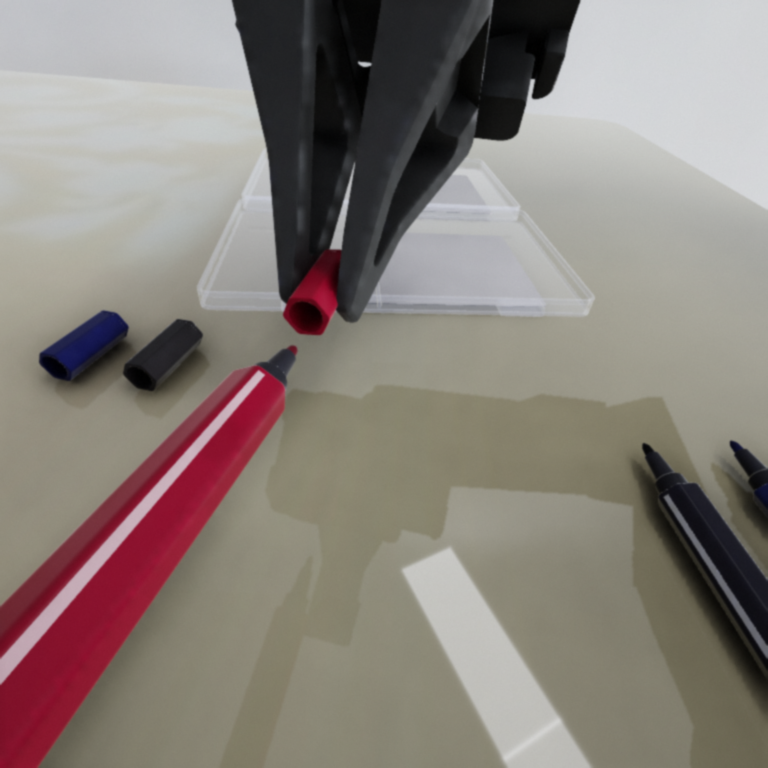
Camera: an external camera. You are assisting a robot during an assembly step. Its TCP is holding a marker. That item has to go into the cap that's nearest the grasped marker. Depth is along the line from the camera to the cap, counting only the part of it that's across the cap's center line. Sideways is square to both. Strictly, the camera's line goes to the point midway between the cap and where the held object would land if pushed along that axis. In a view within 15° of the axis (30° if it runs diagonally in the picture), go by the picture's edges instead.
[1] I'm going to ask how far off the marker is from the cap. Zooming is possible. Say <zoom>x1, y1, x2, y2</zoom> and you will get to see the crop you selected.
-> <zoom>160, 260, 420, 520</zoom>
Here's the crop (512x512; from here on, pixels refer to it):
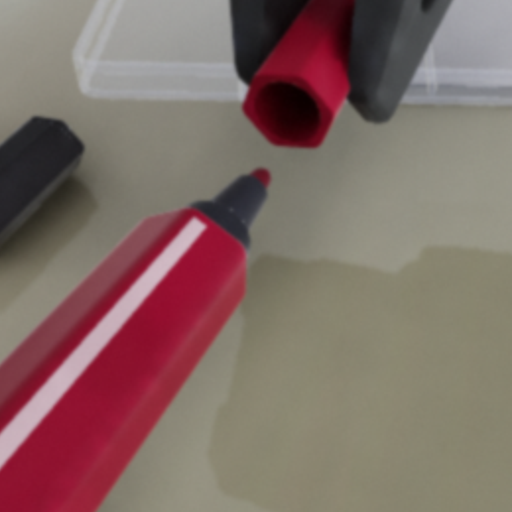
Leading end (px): (266, 170)
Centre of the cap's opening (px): (287, 112)
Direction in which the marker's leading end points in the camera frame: [0.20, -0.51, 0.84]
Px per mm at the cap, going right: 8.7
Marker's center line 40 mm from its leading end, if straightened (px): (66, 495)
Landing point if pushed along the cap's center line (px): (309, 101)
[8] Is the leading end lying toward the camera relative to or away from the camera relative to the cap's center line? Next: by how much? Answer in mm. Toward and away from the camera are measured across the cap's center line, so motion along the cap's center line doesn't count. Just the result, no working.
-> Toward, 3 mm
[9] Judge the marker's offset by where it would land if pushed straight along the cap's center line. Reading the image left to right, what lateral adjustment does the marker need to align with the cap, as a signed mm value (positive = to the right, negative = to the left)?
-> -1 mm
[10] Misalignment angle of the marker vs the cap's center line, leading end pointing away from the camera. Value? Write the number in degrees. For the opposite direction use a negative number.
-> 9
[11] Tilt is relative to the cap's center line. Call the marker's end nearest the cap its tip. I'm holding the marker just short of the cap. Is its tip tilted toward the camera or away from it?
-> Away from the camera.
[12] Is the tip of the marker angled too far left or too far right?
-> Too far right
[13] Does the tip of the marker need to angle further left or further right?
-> Further left
